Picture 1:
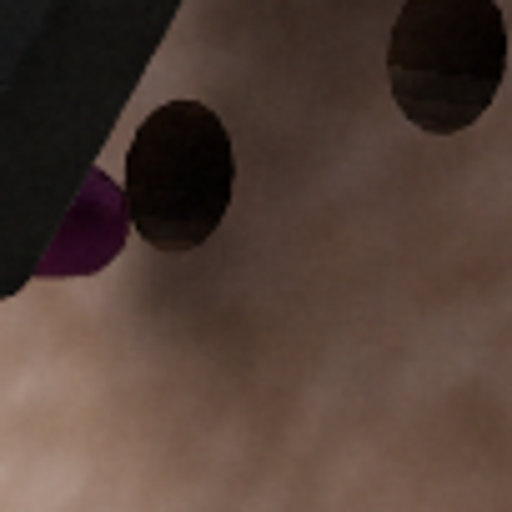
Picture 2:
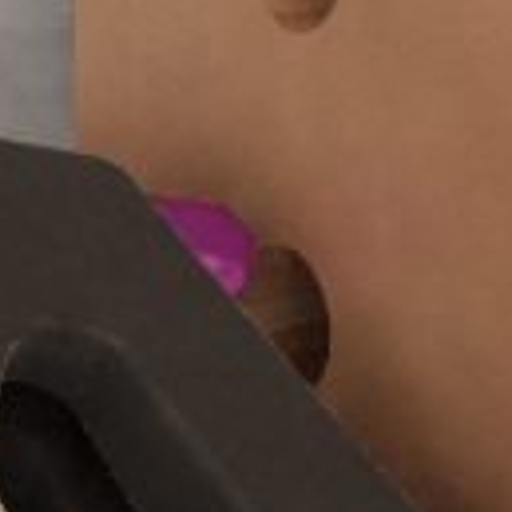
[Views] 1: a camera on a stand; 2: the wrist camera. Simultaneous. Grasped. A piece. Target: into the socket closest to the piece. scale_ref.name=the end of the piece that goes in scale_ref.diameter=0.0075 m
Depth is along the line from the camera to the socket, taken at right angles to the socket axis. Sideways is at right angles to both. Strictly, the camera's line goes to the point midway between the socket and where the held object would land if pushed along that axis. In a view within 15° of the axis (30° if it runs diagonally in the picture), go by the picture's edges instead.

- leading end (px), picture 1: (106, 220)
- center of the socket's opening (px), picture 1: (178, 176)
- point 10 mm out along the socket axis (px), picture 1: (66, 162)
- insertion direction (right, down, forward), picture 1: [0.72, 0.08, 0.69]
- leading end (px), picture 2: (232, 257)
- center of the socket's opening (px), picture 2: (285, 318)
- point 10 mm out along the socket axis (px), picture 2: (145, 347)
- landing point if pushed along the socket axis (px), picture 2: (271, 250)
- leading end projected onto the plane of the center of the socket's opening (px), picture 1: (138, 224)

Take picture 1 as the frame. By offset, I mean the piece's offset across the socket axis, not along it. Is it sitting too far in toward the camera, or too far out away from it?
Too far out away from it

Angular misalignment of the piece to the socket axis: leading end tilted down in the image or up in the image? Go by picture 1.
up

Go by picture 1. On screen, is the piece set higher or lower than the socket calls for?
lower

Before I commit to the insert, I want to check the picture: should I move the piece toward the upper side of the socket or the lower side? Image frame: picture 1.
Move it toward the upper side in the picture.

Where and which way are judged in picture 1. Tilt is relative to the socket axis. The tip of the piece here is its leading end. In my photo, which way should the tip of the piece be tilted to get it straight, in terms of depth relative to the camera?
Away from the camera

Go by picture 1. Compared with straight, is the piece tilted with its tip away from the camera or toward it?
It's tilted with its tip toward the camera.
